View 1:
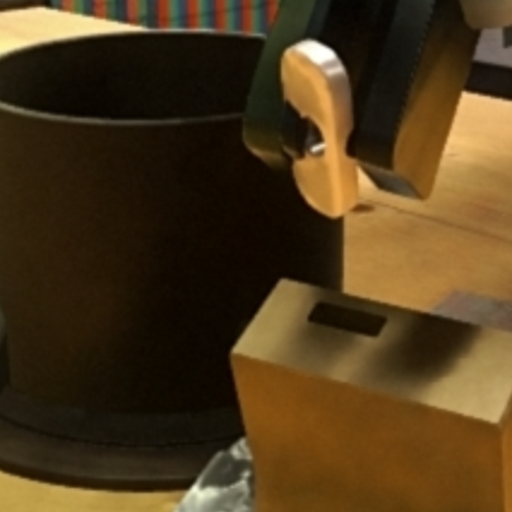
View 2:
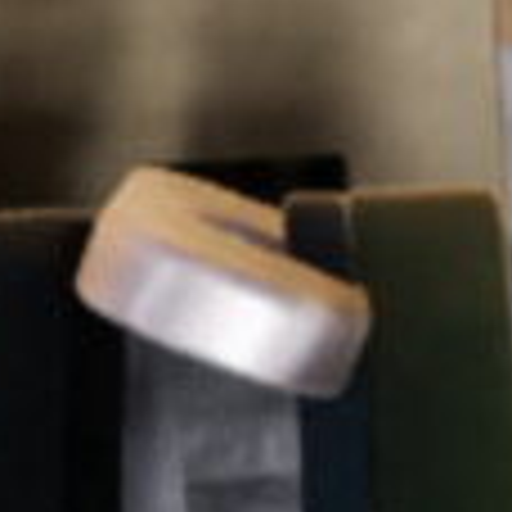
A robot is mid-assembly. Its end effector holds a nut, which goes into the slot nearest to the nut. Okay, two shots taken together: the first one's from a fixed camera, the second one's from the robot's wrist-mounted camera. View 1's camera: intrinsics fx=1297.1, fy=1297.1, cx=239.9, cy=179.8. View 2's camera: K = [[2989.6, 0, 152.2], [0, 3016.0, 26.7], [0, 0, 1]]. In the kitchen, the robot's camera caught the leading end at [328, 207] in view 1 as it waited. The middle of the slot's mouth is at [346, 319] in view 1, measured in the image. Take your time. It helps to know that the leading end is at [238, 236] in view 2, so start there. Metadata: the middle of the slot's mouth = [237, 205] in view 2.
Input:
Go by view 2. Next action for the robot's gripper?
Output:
Roll the nut 25 degrees counterclockwise, as seen from its rear end. Then push it straight in.
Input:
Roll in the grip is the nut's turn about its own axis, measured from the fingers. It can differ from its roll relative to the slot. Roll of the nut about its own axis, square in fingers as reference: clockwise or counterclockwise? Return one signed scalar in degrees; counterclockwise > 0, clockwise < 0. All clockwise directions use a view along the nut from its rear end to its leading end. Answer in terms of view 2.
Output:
-25
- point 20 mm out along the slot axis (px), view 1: [331, 207]
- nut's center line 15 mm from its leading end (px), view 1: [318, 111]
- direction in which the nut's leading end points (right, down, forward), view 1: [0.12, 0.80, 0.59]
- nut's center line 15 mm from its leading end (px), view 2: [227, 282]
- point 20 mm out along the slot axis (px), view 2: [234, 245]
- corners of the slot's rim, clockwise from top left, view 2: [119, 166], [350, 153], [356, 245], [125, 258]
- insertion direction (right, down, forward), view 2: [0.04, -0.02, 1.00]
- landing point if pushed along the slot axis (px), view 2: [241, 197]
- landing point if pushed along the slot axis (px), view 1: [344, 320]
